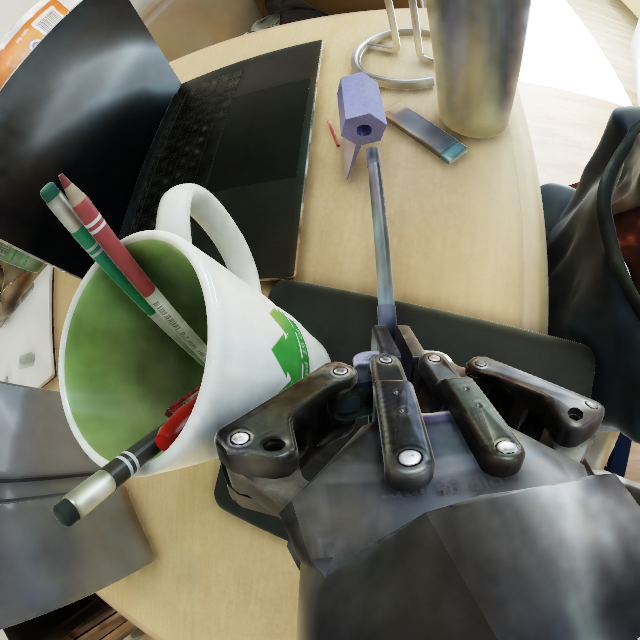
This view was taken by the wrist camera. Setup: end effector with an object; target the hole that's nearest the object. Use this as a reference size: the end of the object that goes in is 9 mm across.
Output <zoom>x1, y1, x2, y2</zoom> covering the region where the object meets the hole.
<zoom>310, 90, 420, 200</zoom>
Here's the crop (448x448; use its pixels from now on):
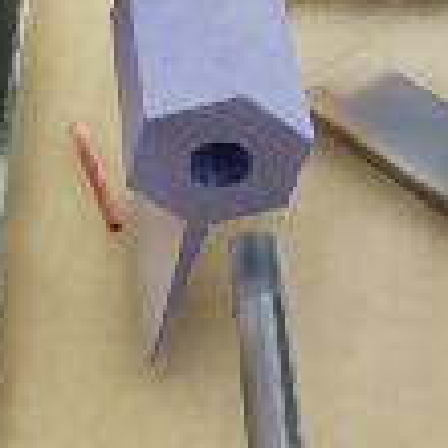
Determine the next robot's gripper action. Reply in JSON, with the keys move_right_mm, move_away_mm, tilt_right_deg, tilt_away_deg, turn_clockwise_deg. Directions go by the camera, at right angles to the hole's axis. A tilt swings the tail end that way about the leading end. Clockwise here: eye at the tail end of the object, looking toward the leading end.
{"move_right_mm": -3.7, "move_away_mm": 2.9, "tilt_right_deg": 1, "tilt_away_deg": -1, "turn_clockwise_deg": 0}
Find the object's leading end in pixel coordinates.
(253, 243)
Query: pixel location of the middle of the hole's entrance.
(219, 164)
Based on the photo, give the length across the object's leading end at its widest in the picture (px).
54
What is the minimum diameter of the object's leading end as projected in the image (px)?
35
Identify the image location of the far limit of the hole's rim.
(223, 187)
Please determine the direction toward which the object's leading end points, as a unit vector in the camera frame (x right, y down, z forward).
[-0.01, -0.98, 0.22]
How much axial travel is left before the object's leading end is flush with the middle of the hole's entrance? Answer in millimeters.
23 mm
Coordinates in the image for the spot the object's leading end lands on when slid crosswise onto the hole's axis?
(232, 256)
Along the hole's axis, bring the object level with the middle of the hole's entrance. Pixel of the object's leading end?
(238, 151)
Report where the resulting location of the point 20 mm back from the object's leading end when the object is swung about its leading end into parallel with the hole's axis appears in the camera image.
(266, 332)
